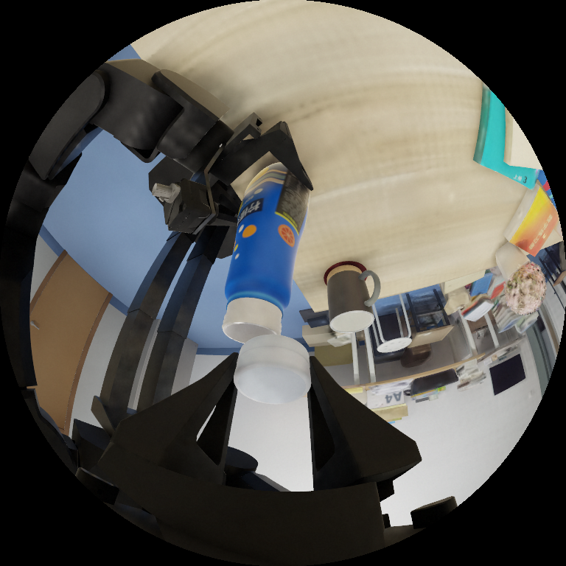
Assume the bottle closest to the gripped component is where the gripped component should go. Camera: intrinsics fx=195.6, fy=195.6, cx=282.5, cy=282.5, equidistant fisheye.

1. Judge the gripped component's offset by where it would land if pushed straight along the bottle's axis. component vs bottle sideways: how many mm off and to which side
15.2 mm, right
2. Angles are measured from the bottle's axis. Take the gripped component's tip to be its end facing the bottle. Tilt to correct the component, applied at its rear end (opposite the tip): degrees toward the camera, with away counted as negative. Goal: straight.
-25°
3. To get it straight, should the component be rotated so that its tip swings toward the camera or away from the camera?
Toward the camera
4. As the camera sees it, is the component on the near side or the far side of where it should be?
the far side
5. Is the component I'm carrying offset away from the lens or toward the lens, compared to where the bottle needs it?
It's offset away from the lens.
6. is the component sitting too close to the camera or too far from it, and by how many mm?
too far from the camera, 5.0 mm
